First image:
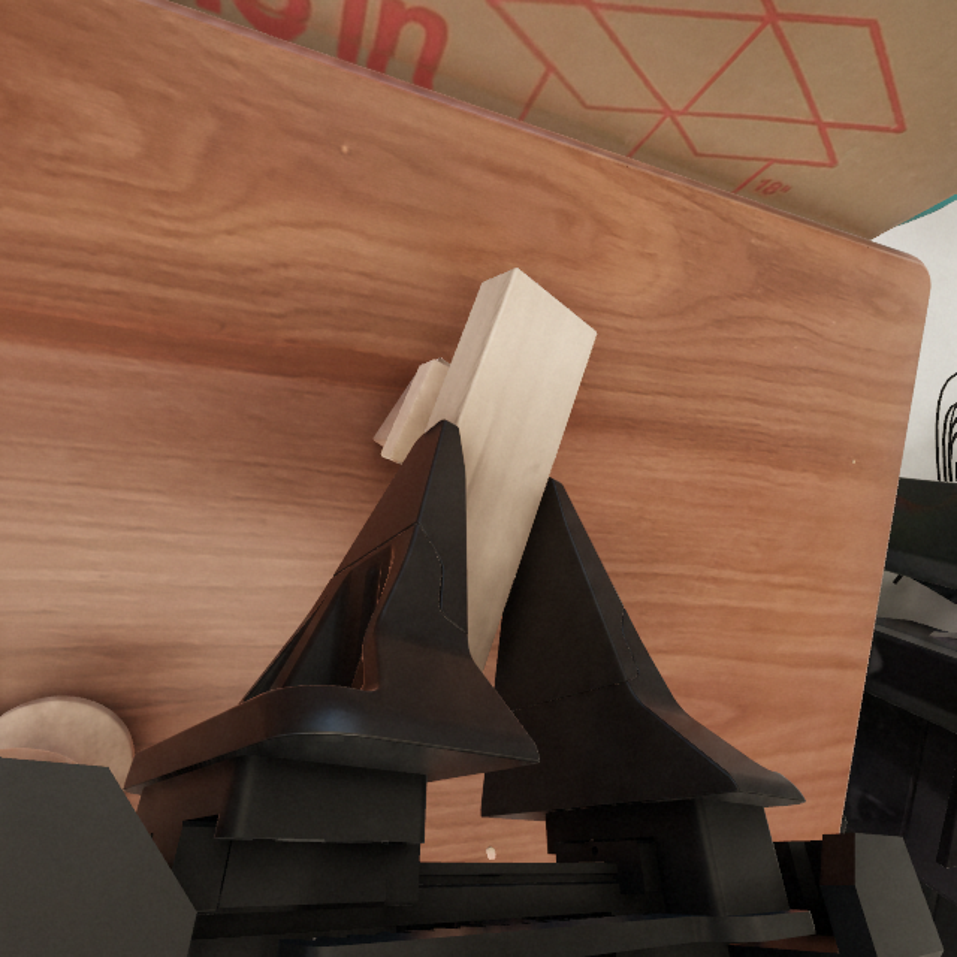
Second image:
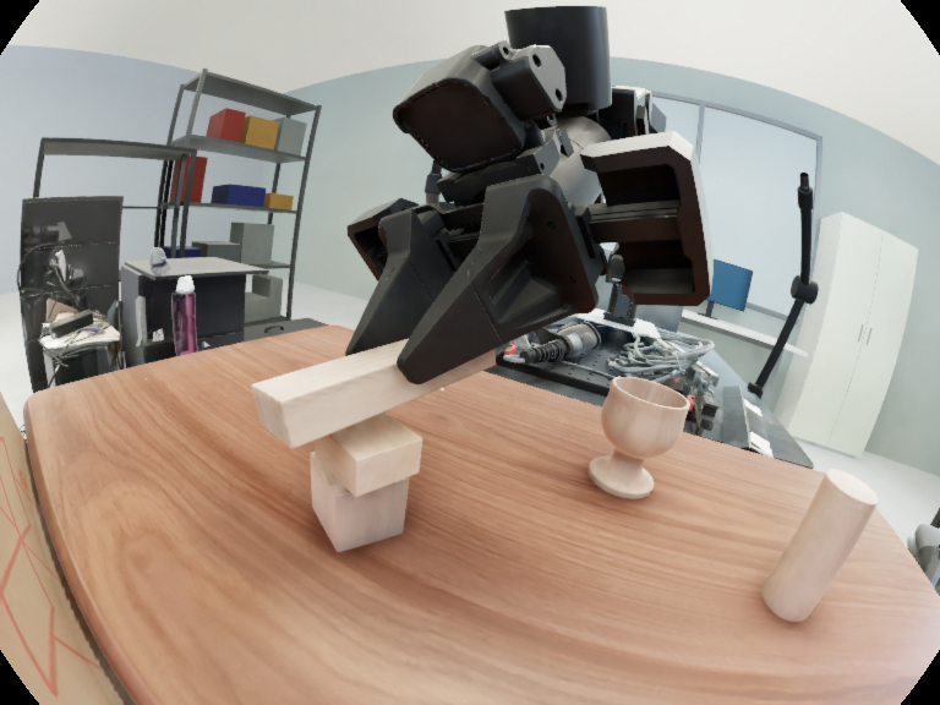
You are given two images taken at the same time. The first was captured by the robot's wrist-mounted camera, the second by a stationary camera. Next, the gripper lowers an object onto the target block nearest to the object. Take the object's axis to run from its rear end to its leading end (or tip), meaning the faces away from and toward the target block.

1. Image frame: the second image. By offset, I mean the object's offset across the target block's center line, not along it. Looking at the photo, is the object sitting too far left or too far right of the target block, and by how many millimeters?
Too far right, 6.4 mm
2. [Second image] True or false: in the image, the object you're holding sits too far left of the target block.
False
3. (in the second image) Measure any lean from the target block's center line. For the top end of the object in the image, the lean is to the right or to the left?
left
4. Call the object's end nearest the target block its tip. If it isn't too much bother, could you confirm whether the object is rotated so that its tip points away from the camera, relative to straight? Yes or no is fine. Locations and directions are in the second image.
No
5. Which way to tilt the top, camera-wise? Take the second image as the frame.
Toward the camera.
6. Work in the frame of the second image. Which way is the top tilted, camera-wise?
Away from the camera.
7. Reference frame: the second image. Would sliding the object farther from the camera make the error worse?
Yes
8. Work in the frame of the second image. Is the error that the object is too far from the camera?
Yes
